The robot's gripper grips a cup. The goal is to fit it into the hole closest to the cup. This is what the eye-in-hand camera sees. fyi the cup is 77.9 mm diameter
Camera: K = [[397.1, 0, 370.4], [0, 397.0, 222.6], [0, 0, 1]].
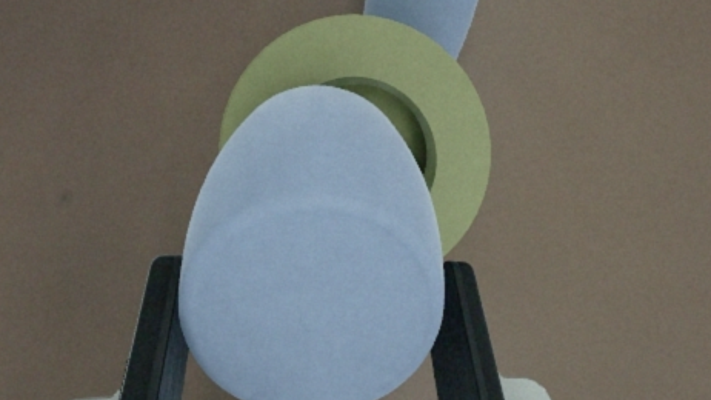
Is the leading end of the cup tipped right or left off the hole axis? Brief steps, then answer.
Leading end at [320, 178]
50 mm back along its center line: [319, 219]
If it were straight, that would be at [301, 199]
The difference has a component of 16.9 px right
At about 3.09 px/mm, that's 16.9 / 3.09 = 5.5 mm
Its back end leans asin(5.5 / 50) = 6° that way, so its leading end points left
Final answer: left
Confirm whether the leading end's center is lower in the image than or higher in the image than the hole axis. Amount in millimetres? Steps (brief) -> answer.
Leading end at [320, 178], hole at [354, 163]
Gap along the axis ≈ 17.4 mm
Pushed straight in, it lands at [325, 173]
Its miss has a component of 10.3 px down in the image
Scale that way ≈ 2.08 px/mm
Offset = 10.3 / 2.08 = 5.0 mm
Final answer: 5.0 mm lower
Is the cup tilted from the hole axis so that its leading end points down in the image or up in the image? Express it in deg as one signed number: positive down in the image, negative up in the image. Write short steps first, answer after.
Leading end at [320, 178]
50 mm back along its center line: [319, 219]
If it were straight, that would be at [301, 199]
The difference has a component of 21.1 px down in the image
At about 3.02 px/mm, that's 21.1 / 3.02 = 7.0 mm
Its back end leans asin(7.0 / 50) = 8° that way, so its leading end points up in the image
Final answer: -8
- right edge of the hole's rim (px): [436, 163]
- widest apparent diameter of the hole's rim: 165 px
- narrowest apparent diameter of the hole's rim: 163 px
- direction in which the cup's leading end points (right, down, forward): [-0.11, -0.38, 0.92]
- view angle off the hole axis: 6 deg
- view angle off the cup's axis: 16 deg
